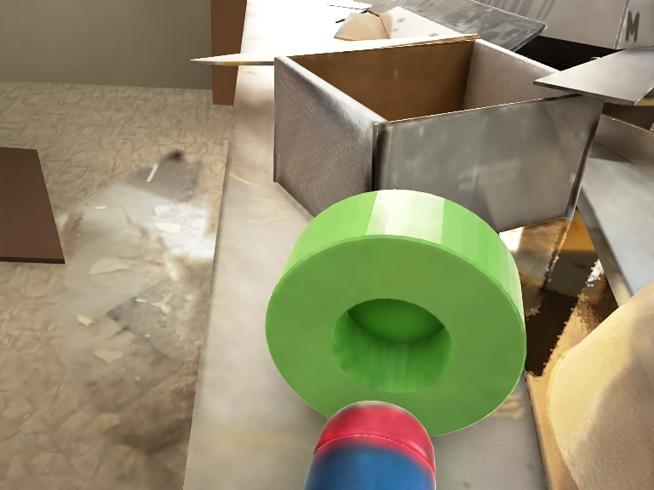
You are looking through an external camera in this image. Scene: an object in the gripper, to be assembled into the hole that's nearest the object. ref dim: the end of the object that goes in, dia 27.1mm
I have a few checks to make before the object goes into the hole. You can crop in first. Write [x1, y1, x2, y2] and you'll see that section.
[260, 150, 600, 490]
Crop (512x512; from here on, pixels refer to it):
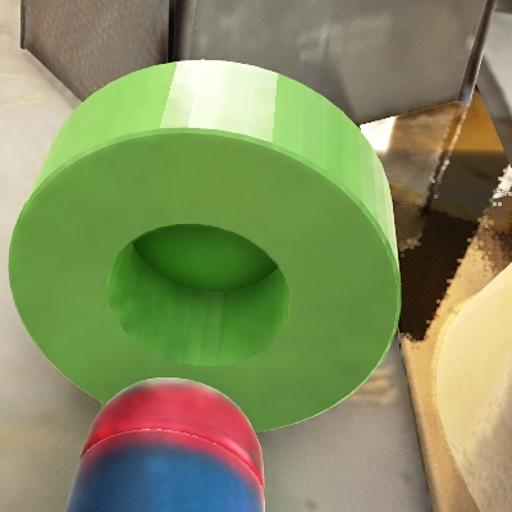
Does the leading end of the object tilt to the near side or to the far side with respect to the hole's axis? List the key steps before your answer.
If it were straight, the object would be seen about 48° from end-on
It's seen about 52° from end-on
Its rear end leans 52 - 48 = 4° to the far side, so its leading end points to the near side
Final answer: near side
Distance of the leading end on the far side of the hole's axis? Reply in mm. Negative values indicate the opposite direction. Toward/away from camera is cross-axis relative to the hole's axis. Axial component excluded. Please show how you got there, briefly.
Leading end at (178,420), hole at (197,298)
Gap along the axis ≈ 29.9 mm
Pushed straight in, it lands at (199,291)
Its miss has a component of 7.5 px to the near side
Scale that way ≈ 4.37 px/mm
Offset = 7.5 / 4.37 = 1.7 mm
Final answer: -1.7
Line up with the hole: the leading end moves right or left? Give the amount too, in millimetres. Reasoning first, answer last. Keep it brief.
Leading end at (178,420), hole at (197,298)
Gap along the axis ≈ 29.9 mm
Pushed straight in, it lands at (199,291)
Its miss has a component of 1.3 px right
Scale that way ≈ 5.75 px/mm
Offset = 1.3 / 5.75 = 0.2 mm
Final answer: 0.2 mm left
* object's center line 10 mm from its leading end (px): (170,477)
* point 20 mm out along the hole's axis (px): (183,380)
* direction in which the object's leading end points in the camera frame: [0.18, -0.58, 0.80]
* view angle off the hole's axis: 41°
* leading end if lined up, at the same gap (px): (175,428)
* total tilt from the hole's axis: 4°
